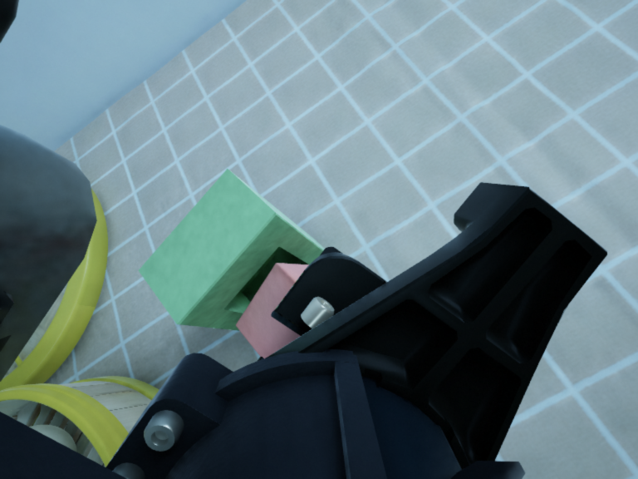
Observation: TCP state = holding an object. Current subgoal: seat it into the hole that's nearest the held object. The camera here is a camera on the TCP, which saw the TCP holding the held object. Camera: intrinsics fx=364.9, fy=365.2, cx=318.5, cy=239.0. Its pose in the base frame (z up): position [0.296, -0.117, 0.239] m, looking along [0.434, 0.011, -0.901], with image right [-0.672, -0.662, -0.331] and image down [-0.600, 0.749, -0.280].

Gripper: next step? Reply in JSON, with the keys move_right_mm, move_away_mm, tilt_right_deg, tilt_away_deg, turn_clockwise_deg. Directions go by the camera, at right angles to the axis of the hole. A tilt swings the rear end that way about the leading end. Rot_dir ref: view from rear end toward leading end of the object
{"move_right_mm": -0.5, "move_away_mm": 1.7, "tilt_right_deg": 0, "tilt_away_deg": 2, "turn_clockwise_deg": 15}
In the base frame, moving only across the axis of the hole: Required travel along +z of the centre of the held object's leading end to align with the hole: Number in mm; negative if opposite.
-1.6
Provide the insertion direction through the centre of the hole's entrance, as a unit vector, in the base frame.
[1.00, 0.00, 0.00]
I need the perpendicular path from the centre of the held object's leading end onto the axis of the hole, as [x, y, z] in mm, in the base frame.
[0.0, 0.8, -1.6]
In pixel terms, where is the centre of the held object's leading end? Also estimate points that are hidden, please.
[279, 293]
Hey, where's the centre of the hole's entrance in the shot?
[270, 285]
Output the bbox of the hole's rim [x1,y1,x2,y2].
[223, 246, 309, 317]
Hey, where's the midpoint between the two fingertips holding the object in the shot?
[310, 318]
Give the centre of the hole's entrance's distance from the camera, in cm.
17.2 cm
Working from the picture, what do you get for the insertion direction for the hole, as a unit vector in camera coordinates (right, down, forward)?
[-0.67, -0.60, 0.43]
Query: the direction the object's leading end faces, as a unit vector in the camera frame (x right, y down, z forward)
[-0.67, -0.59, 0.46]
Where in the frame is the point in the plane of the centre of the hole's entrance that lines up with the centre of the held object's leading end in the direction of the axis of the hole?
[270, 283]
